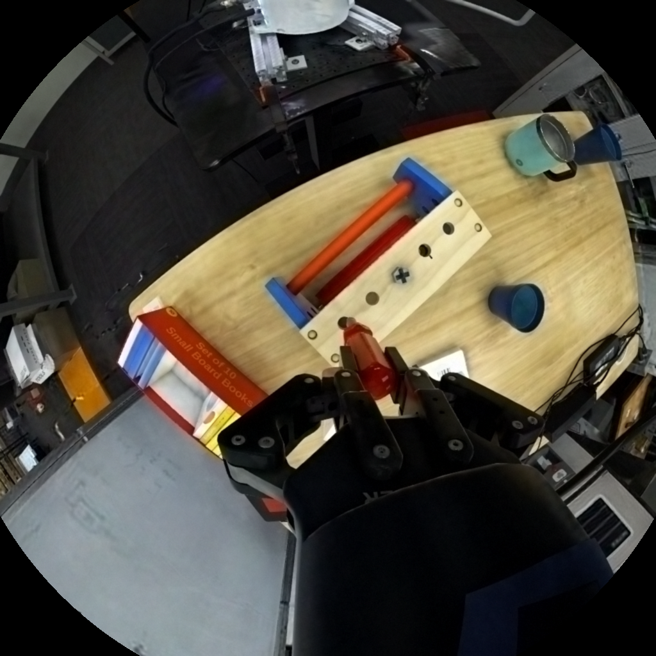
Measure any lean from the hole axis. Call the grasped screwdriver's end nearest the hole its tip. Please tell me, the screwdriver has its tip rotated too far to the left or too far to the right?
Too far to the left.
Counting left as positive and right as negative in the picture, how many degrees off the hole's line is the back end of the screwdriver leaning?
-3°
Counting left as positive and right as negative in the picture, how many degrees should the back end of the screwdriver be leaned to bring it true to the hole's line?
3°
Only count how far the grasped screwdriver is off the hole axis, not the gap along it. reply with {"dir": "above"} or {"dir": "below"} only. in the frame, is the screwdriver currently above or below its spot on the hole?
{"dir": "above"}
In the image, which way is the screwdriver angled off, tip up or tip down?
Tip up
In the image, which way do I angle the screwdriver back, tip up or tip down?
Tip down
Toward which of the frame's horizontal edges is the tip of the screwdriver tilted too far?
Toward the top edge
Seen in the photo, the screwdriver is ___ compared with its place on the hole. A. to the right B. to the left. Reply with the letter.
A
